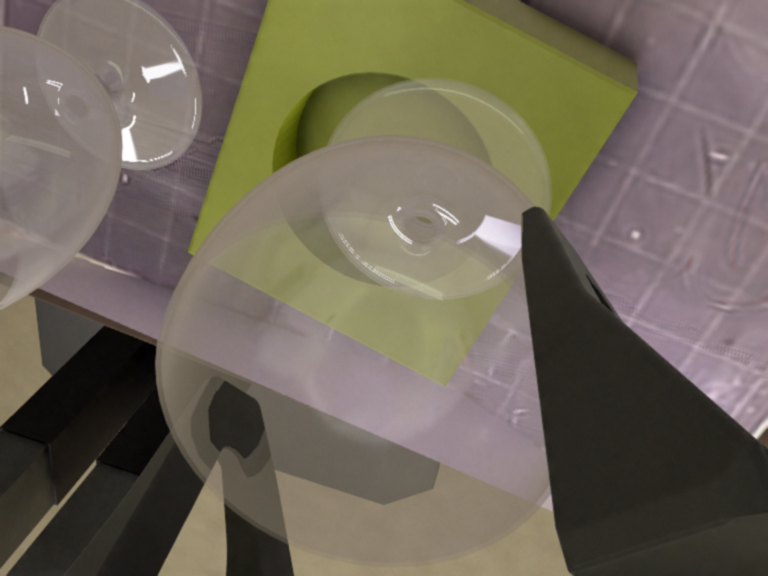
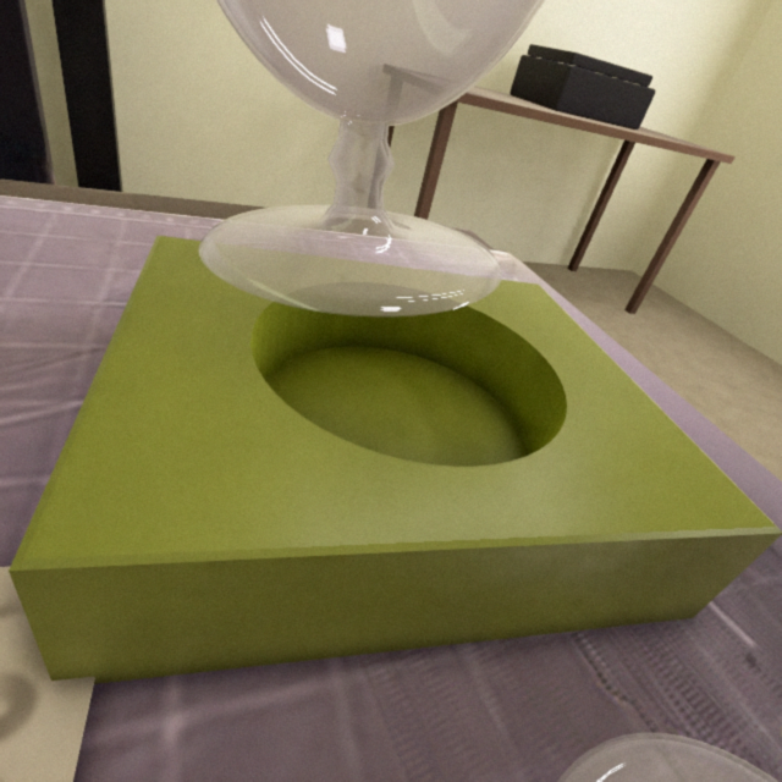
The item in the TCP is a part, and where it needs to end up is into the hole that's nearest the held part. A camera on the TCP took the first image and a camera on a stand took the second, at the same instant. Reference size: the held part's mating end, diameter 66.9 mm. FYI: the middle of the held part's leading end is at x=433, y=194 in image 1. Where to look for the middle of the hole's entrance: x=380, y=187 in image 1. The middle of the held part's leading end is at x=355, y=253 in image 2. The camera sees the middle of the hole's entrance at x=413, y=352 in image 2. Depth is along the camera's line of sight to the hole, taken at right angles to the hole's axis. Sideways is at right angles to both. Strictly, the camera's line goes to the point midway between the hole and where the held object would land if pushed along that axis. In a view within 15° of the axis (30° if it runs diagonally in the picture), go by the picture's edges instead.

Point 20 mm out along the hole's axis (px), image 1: x=362, y=214
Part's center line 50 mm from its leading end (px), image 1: x=407, y=269
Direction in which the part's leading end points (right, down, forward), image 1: [0.17, -0.45, 0.88]
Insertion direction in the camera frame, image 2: [-0.21, 0.79, 0.57]
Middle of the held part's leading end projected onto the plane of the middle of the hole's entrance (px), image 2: x=344, y=313
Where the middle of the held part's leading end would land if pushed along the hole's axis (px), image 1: x=443, y=174

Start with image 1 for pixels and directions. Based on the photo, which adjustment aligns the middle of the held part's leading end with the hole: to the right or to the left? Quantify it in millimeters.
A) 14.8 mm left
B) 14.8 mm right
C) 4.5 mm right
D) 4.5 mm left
A

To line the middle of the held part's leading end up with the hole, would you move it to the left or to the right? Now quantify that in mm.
Left, 14.8 mm

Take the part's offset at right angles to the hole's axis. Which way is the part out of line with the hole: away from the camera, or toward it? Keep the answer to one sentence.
It is out of line toward the camera.

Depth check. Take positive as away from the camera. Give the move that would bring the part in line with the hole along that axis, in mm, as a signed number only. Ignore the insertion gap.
+15.2

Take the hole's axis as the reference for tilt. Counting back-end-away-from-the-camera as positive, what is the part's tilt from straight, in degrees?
-6 degrees

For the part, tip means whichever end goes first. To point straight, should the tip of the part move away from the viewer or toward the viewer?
toward

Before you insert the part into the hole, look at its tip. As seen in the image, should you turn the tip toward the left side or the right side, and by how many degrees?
The right side, 3 degrees

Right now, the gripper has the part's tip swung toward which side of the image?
Left

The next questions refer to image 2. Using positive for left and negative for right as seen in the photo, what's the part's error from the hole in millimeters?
+18.2 mm

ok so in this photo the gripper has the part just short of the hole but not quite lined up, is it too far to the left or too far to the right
too far to the left
